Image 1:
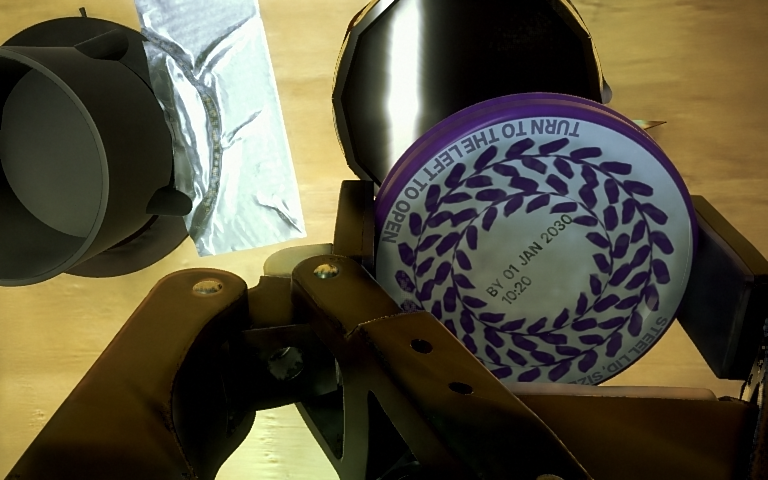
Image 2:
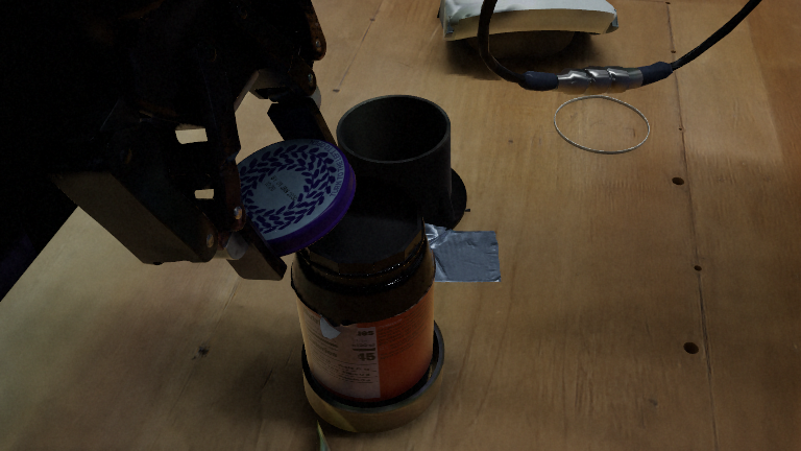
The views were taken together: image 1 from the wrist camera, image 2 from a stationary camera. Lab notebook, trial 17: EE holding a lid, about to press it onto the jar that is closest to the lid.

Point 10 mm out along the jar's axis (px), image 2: [358, 201]
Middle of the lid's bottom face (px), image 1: [525, 249]
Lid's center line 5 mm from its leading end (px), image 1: [529, 260]
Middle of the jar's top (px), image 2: [359, 217]

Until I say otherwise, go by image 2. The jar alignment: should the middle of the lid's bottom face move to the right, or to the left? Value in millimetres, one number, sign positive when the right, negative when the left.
32
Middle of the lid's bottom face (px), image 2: [285, 201]
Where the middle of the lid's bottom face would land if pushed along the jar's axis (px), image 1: [519, 235]
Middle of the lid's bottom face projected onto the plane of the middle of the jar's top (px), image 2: [290, 226]
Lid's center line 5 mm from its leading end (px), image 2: [281, 193]
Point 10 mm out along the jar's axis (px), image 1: [465, 104]

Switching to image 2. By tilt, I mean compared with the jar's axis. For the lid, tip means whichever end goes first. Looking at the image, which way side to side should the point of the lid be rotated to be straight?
Left

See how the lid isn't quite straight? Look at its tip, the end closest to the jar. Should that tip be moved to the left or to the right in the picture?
Left
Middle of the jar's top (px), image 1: [465, 103]
